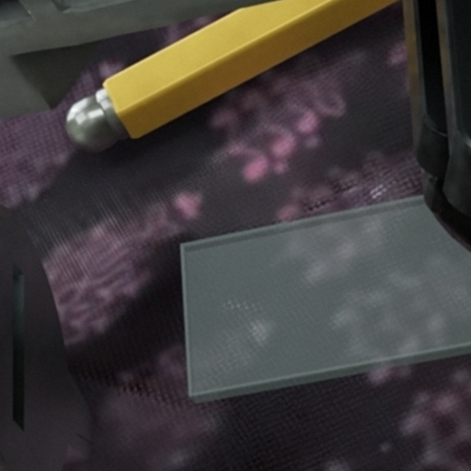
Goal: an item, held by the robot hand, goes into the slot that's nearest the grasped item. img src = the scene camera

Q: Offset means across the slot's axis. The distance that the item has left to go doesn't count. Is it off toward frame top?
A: No
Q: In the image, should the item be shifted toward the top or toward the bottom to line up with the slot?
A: Toward the top
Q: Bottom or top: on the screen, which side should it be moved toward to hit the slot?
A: top
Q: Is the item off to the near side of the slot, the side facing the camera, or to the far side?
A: far
